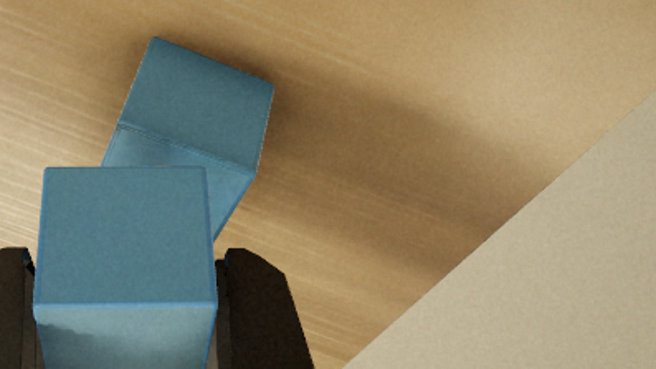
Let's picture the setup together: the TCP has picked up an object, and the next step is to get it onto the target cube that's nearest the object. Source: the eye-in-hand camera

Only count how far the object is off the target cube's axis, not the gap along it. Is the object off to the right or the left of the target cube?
It's off to the left.
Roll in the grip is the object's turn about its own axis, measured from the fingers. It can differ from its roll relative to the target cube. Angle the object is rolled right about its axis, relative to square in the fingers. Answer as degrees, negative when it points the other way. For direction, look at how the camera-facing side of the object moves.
0
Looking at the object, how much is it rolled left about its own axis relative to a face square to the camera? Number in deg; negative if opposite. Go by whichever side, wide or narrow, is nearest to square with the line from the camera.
0
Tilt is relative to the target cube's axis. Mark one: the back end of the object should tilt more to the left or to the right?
left
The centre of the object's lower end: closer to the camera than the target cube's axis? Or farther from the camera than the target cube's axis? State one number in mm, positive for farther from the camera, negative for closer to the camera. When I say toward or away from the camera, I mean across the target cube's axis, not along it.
-8.2
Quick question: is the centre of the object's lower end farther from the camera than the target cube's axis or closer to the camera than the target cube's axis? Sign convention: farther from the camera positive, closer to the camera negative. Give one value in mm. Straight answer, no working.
-8.2
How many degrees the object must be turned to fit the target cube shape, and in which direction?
15° clockwise
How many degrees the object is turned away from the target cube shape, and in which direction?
15° counterclockwise
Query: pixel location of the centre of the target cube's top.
(164,194)
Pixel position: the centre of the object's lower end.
(125,212)
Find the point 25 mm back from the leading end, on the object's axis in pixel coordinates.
(126,330)
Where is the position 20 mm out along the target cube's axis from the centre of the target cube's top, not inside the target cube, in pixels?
(141,270)
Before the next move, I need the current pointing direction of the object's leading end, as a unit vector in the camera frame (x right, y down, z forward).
[-0.03, -0.79, 0.62]
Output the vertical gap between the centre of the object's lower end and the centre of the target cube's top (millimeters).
14.2 mm
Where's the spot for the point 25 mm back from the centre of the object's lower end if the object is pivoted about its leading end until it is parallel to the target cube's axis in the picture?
(88,323)
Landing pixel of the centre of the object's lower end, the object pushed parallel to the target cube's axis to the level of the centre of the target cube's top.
(143,159)
